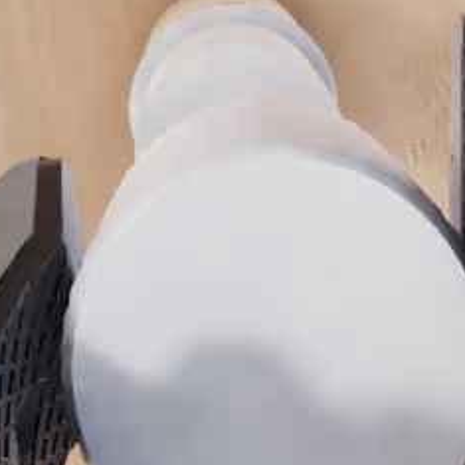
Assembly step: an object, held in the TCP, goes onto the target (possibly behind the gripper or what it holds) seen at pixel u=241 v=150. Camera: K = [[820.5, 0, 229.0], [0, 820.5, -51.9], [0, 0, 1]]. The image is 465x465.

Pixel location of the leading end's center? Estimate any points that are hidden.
(264, 261)
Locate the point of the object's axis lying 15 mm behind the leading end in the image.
(273, 319)
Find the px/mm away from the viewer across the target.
6.5
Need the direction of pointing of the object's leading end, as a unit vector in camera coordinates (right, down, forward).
[-0.01, 0.02, 1.00]
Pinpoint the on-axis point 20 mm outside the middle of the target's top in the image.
(249, 196)
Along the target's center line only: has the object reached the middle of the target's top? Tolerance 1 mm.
No
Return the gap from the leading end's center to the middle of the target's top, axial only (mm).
33
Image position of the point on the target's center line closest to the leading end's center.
(256, 237)
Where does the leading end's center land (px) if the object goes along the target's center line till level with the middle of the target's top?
(247, 168)
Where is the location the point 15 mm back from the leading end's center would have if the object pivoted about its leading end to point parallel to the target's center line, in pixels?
(277, 331)
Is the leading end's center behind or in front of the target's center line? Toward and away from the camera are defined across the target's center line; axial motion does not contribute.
Behind
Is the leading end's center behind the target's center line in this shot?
Yes
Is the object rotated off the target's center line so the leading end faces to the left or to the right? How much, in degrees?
0.9 degrees right
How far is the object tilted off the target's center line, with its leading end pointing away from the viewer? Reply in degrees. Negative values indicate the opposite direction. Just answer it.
4.4
